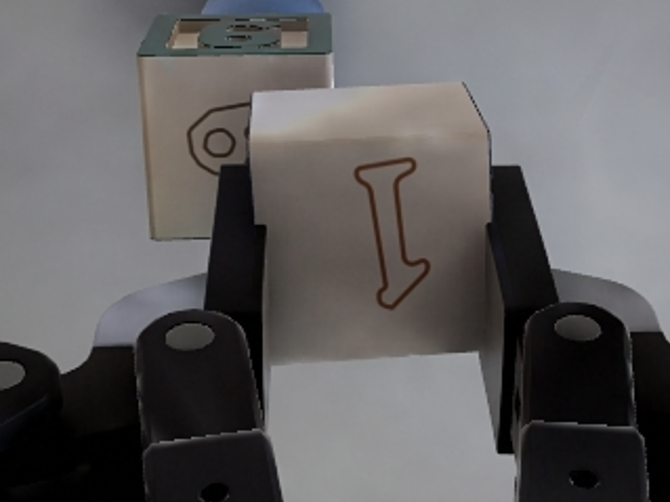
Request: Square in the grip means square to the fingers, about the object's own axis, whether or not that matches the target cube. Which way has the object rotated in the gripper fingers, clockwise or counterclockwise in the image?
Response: Counterclockwise

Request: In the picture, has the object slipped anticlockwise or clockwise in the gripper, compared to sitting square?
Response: anticlockwise

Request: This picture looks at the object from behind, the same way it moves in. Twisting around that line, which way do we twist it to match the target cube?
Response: Clockwise.

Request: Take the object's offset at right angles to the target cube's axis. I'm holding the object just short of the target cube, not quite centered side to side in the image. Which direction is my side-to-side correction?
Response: Leftward.

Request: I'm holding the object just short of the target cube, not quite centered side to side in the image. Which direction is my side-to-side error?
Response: Rightward.

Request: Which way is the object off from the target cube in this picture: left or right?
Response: right
